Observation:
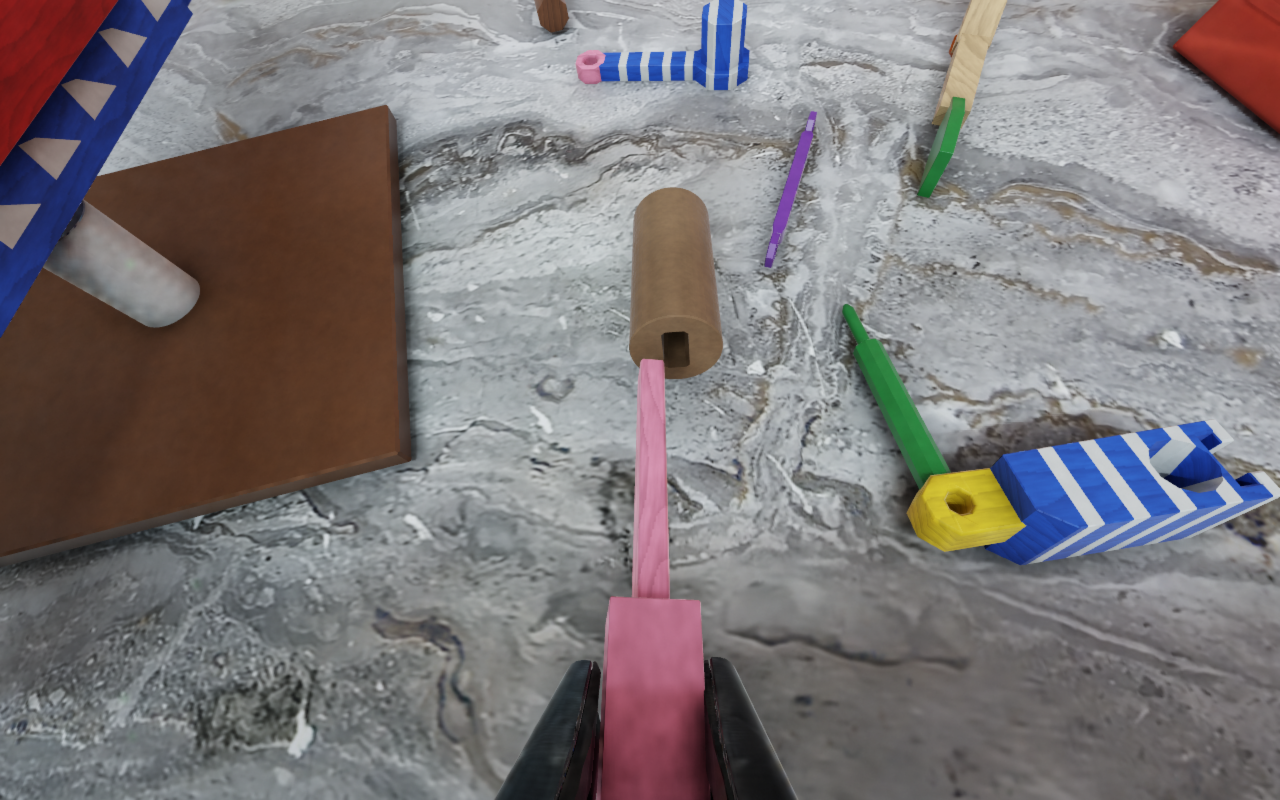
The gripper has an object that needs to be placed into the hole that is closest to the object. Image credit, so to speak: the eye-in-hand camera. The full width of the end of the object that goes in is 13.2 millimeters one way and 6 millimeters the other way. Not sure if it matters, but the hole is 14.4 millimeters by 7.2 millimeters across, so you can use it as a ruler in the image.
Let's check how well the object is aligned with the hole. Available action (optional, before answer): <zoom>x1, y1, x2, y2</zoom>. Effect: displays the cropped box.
<zoom>570, 290, 860, 580</zoom>
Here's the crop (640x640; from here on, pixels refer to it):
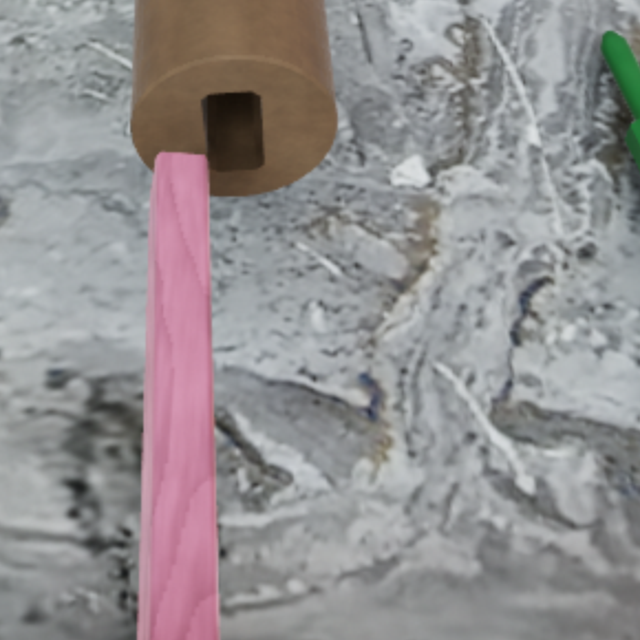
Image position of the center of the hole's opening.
x=233, y=133
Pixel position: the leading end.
x=178, y=175
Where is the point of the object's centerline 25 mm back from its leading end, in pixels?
x=177, y=358
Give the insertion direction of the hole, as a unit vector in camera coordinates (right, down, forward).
[0.01, -0.80, 0.60]
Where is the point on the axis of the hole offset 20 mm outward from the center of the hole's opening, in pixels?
x=238, y=264
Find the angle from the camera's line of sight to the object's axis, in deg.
50
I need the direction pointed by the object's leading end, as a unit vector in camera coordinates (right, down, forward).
[0.02, -0.80, 0.59]
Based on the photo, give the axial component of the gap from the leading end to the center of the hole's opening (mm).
8.6
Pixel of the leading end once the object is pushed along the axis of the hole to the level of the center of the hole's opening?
x=178, y=121
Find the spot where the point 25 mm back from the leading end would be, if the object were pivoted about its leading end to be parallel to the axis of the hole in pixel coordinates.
x=178, y=358
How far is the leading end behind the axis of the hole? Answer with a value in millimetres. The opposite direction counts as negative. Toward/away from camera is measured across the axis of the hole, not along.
-2.4
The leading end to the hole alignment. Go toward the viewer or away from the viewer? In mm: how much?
2.4 mm away
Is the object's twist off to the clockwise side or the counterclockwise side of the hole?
clockwise
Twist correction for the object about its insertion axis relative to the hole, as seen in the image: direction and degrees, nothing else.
counterclockwise 12°
